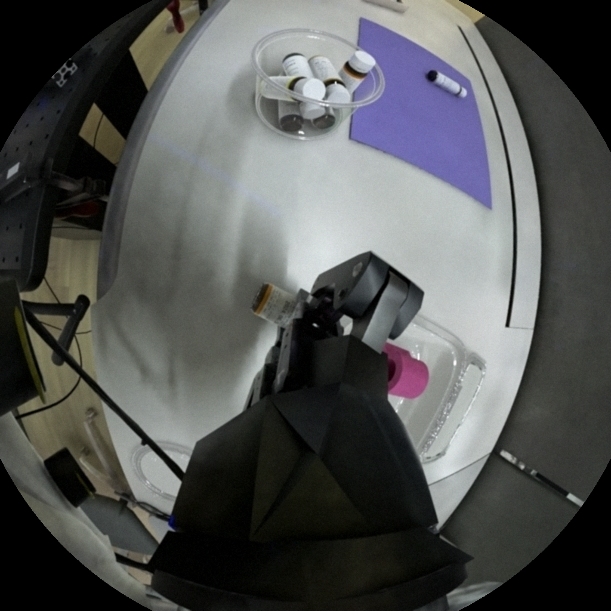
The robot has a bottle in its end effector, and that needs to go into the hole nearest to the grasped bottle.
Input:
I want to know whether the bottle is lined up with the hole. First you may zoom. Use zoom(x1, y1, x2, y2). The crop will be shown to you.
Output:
zoom(250, 180, 490, 420)
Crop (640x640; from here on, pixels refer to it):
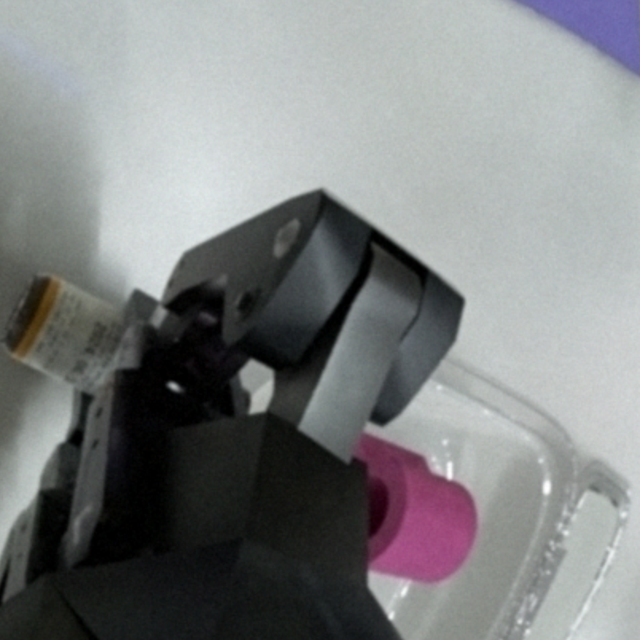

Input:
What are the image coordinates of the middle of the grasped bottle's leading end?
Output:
(232, 415)

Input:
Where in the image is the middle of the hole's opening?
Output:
(364, 509)

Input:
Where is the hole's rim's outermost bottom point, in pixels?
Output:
(352, 541)

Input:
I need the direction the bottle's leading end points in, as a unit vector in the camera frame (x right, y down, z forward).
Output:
[0.85, 0.44, 0.27]

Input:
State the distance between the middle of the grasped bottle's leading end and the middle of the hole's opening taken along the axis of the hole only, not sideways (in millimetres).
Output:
69.4

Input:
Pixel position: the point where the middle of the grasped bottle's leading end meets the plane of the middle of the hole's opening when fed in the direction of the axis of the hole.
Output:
(397, 477)

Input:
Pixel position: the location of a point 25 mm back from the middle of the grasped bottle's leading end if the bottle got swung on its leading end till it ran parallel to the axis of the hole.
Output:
(157, 387)

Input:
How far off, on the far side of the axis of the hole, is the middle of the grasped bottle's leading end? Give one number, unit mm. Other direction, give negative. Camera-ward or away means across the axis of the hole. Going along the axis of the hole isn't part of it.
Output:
-11.4

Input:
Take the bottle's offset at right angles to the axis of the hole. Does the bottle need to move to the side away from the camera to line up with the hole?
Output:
Yes

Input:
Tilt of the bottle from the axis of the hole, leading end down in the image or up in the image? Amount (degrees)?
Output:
5 degrees down

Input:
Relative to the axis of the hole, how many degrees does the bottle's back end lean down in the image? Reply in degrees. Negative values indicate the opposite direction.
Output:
-5

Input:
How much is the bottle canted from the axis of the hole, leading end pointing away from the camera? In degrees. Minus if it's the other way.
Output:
1
